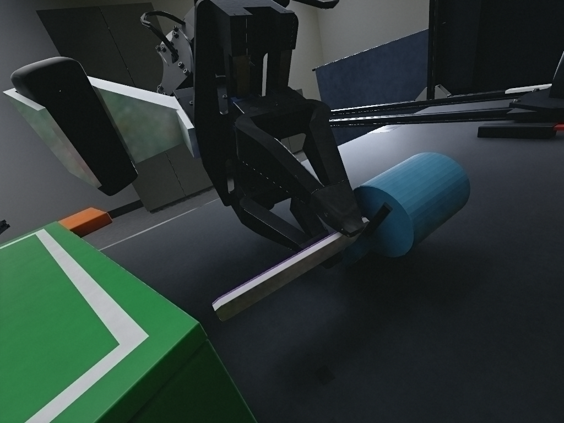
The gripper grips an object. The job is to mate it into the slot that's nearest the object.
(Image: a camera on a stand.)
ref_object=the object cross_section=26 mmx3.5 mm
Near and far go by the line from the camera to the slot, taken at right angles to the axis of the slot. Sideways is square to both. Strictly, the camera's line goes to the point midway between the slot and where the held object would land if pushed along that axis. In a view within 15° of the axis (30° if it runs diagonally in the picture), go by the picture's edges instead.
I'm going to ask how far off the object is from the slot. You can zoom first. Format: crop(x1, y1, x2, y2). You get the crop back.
crop(200, 170, 410, 380)
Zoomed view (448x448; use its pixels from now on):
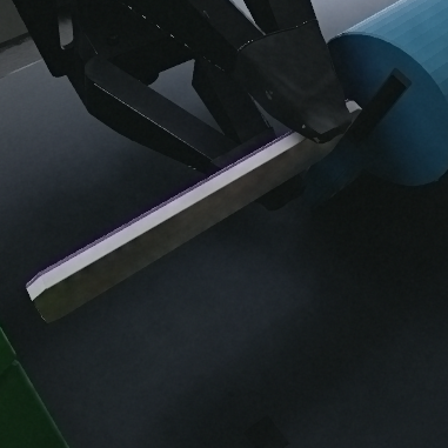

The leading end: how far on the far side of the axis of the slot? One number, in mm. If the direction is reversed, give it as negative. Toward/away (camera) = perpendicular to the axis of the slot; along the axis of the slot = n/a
5.3

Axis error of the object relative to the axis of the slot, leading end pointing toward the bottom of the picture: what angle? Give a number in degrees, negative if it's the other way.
2.6

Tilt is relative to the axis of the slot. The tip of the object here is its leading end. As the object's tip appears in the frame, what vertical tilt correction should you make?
Tip tilted up

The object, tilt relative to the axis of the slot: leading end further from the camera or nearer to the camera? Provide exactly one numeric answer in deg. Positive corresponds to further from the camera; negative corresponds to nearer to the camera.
-1.3
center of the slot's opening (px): (374, 111)
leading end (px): (341, 126)
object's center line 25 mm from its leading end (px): (267, 170)
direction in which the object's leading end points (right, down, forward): [0.84, -0.39, 0.37]
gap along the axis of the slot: 7.0 mm
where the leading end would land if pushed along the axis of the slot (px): (359, 114)
